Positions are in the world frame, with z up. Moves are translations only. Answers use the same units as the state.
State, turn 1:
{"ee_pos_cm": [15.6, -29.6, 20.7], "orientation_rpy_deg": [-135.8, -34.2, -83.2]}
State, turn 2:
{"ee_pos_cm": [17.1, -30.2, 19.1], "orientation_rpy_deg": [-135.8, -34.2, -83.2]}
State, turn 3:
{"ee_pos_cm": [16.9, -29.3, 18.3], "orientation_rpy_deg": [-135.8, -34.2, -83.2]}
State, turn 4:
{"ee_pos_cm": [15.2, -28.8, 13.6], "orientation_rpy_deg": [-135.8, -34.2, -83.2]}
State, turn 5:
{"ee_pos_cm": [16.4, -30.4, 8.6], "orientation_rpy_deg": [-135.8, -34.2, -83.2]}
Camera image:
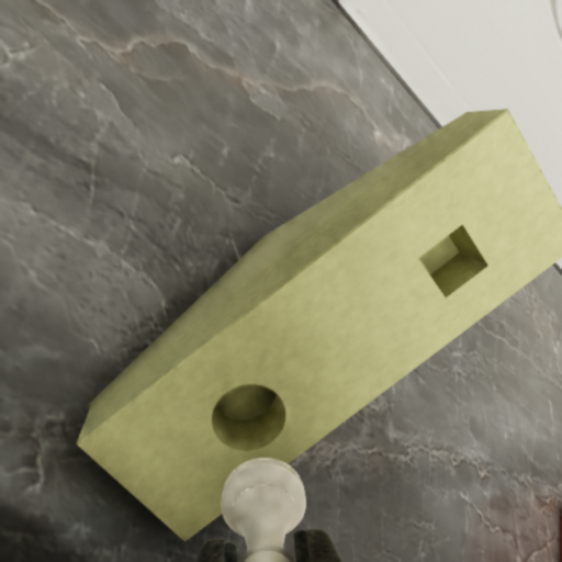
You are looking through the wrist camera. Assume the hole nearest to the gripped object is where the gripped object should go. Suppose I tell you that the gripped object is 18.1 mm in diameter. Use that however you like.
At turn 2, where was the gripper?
[17.1, -30.2, 19.1]
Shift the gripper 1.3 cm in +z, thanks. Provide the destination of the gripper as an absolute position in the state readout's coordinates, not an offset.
[16.4, -30.4, 9.9]
